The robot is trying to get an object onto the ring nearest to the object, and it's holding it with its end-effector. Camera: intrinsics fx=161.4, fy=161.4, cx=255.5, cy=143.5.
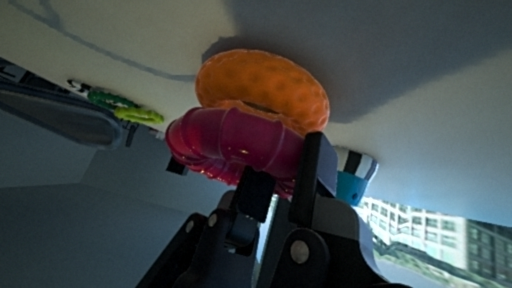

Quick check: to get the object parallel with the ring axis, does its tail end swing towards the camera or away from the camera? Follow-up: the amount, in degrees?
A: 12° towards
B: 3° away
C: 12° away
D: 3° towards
C
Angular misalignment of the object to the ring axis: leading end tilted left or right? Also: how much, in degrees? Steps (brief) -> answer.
Leading end at [250, 145]
10 mm back along its center line: [246, 158]
If it were straight, that would be at [246, 159]
The difference has a component of 0.1 px right
At about 1.52 px/mm, that's 0.1 / 1.52 = 0.1 mm
Its tail end leans asin(0.1 / 10) = 1° that way, so its leading end points left
Answer: Left, 1°
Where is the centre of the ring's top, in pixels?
[255, 124]
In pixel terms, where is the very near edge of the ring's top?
[263, 97]
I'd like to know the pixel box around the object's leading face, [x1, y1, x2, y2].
[191, 105, 314, 168]
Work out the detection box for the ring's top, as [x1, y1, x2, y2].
[201, 91, 312, 144]
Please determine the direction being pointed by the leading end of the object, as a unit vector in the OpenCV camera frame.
[0.25, -0.87, 0.42]
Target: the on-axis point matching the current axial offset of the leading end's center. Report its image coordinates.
[248, 144]
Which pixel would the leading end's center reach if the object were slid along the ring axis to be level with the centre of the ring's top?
[256, 126]
